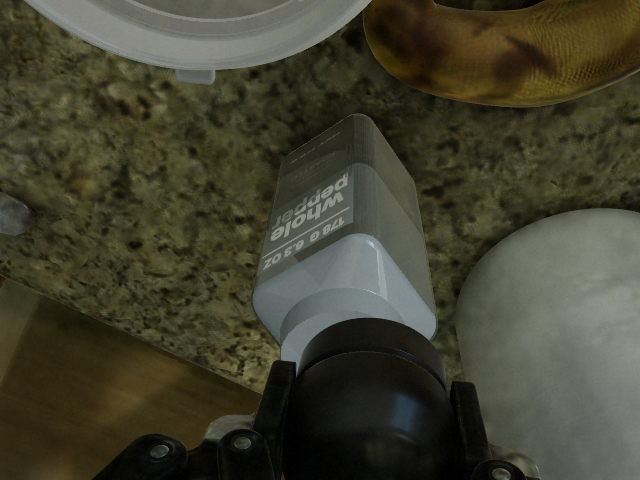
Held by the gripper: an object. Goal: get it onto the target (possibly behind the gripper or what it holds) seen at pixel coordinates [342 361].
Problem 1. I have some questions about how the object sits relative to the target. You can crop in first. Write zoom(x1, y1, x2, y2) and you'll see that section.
zoom(220, 160, 540, 480)
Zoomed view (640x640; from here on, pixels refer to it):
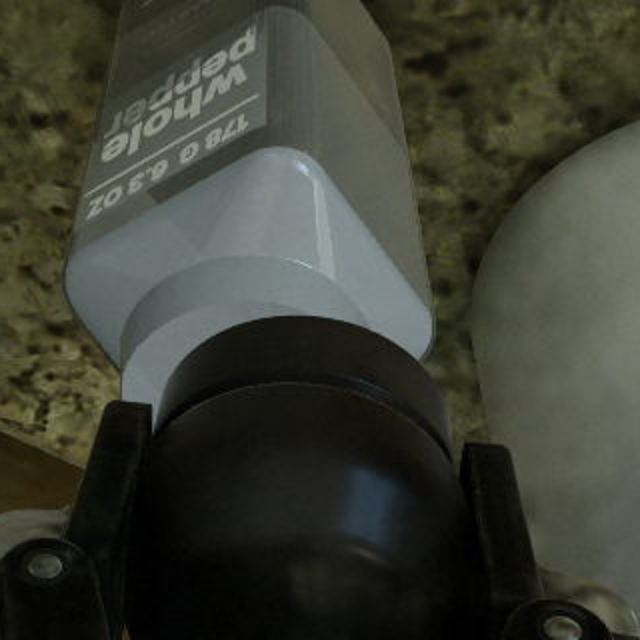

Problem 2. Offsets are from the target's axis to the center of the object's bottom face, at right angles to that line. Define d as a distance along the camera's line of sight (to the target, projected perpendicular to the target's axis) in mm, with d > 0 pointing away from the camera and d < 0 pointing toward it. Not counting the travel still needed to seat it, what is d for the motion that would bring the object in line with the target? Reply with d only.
-1.5

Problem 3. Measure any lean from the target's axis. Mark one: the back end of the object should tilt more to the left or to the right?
right

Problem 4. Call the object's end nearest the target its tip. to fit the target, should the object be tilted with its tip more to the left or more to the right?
left
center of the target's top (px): (245, 402)
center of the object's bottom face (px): (303, 428)
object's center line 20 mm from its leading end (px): (298, 523)
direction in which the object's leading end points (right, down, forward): [0.10, -0.53, 0.84]
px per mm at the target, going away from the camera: 4.5
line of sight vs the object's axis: 44°
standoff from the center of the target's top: 4.4 mm
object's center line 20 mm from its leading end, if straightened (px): (306, 524)
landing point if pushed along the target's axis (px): (302, 409)
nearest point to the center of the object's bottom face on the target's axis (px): (245, 421)
